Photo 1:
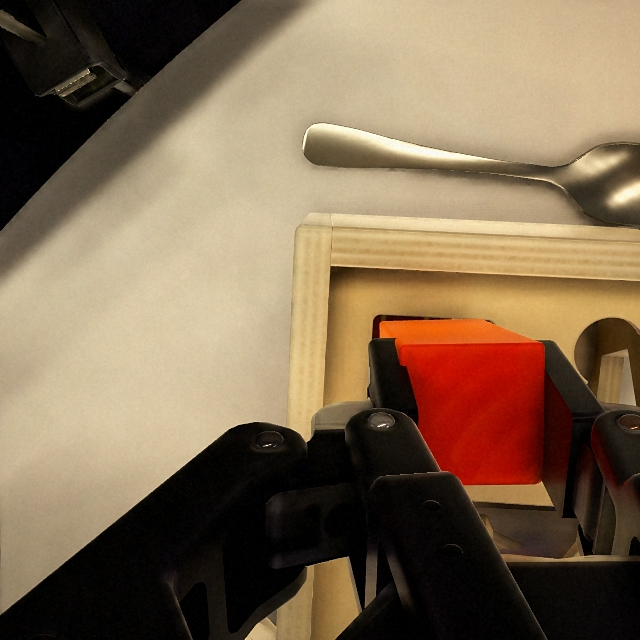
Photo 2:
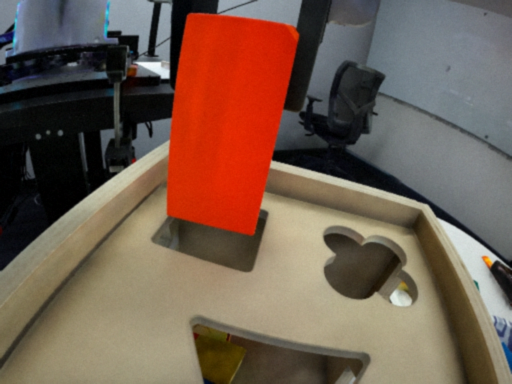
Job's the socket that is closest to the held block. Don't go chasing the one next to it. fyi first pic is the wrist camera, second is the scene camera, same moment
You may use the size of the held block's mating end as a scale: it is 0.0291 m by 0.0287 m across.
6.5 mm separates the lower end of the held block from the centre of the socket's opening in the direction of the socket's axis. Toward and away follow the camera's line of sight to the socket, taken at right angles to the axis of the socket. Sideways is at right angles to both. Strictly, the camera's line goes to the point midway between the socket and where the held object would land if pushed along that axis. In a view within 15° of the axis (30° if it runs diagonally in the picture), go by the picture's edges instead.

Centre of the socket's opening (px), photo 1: (429, 377)
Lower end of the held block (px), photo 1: (432, 371)
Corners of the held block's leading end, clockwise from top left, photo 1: (379, 321), (482, 317), (484, 421), (382, 424)
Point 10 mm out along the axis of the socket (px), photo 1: (434, 385)
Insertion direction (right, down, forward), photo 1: [0.01, -0.16, 0.99]
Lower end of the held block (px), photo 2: (218, 205)
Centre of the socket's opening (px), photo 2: (215, 225)
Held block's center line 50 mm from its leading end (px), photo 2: (241, 59)
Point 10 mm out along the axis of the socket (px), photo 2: (217, 202)
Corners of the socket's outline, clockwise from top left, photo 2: (190, 190), (269, 211), (251, 273), (148, 240)
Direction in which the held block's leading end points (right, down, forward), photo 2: [-0.18, 0.88, 0.43]
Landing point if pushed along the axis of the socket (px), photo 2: (216, 219)
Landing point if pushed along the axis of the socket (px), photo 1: (429, 366)
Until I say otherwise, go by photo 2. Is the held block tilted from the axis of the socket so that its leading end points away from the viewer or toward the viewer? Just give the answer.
Toward
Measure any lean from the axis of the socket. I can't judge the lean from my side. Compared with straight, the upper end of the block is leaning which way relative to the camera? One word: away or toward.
away
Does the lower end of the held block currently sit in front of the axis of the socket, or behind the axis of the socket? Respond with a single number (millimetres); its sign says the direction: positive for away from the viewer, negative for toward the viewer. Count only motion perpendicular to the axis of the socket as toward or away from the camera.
+3
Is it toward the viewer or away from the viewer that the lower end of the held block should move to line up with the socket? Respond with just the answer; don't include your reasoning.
Toward
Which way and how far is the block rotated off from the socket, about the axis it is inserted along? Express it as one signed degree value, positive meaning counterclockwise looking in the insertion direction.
+5°
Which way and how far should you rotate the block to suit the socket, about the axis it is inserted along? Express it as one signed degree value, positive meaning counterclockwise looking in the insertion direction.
-5°
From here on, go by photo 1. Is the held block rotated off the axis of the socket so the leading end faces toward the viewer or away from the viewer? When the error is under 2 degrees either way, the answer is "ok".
Away
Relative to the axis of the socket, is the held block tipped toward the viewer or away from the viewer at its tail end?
Toward
